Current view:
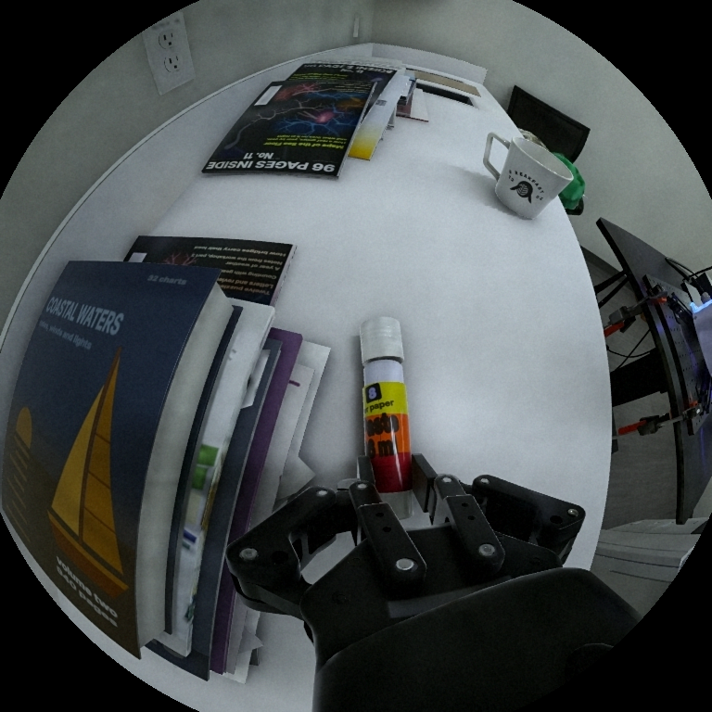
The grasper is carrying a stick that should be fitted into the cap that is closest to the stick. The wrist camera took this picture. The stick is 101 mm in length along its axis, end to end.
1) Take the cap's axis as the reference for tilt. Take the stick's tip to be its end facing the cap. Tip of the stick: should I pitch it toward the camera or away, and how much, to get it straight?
Toward, 3°

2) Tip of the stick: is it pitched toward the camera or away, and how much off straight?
Away, 3°

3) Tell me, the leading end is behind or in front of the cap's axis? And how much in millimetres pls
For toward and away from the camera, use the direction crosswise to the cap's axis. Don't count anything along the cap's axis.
Unclear from this view: probably between 1.0 mm in front and 9.0 mm behind. A closer look or another angle would help.

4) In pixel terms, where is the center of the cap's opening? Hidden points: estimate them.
(383,363)

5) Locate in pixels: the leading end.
(382,365)

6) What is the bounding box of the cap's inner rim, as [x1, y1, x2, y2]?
[363, 356, 402, 368]

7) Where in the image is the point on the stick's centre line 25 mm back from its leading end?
(385,400)

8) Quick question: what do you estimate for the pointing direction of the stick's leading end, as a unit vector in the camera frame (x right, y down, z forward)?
[-0.03, -0.92, 0.39]

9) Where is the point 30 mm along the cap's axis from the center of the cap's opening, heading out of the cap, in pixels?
(387,406)

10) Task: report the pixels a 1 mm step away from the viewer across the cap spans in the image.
0.4

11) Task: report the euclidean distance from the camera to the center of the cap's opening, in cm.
18.5 cm

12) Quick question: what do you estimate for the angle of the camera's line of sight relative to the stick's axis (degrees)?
70

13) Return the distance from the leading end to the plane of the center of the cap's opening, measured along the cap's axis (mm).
1.3

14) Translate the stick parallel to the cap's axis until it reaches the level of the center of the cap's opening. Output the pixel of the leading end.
(382,363)

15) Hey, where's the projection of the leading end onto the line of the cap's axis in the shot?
(383,365)

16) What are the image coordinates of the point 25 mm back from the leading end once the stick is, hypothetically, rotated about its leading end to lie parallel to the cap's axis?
(386,401)

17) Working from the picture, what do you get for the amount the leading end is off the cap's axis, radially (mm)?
1.6
